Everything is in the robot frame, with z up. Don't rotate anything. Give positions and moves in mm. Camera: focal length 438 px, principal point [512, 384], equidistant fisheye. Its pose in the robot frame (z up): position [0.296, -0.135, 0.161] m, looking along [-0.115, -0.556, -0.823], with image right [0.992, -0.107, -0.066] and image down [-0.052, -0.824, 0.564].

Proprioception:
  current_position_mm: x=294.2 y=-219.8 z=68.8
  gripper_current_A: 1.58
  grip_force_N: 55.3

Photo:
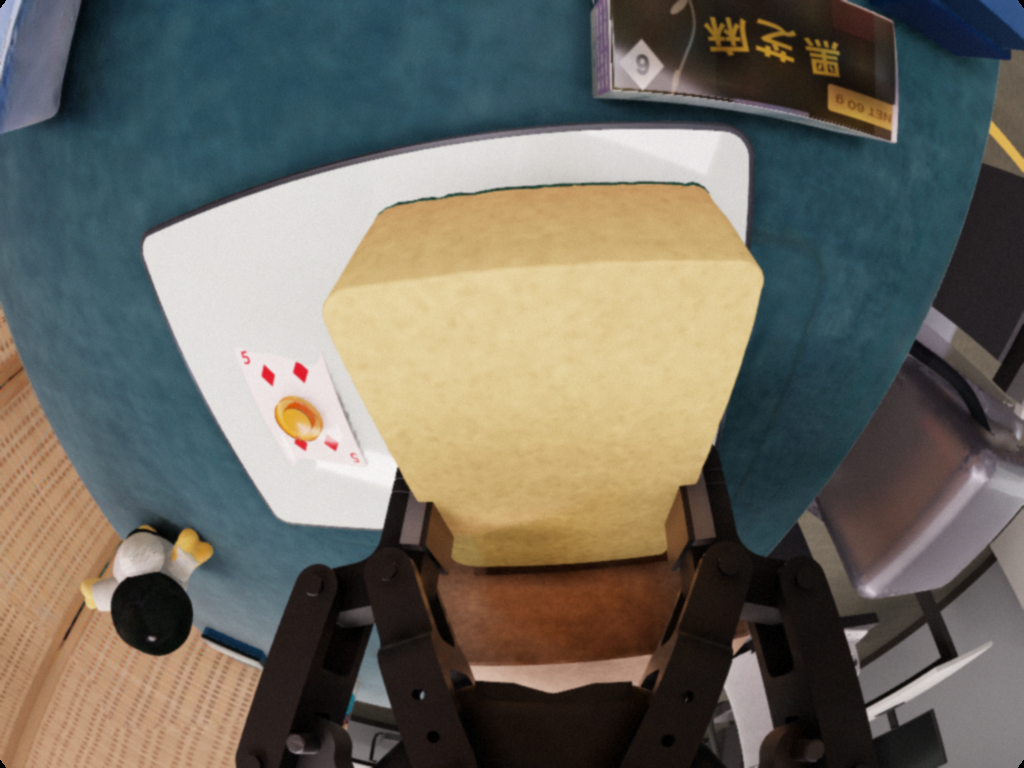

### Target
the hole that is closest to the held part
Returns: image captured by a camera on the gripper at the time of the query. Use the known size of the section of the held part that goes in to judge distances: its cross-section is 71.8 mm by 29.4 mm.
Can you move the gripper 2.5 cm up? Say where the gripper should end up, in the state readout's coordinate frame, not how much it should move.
x=294.2 y=-219.8 z=93.8

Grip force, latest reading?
55.3 N

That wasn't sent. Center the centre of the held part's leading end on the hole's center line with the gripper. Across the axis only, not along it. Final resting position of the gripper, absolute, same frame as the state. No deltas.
x=300.0 y=-219.8 z=68.9
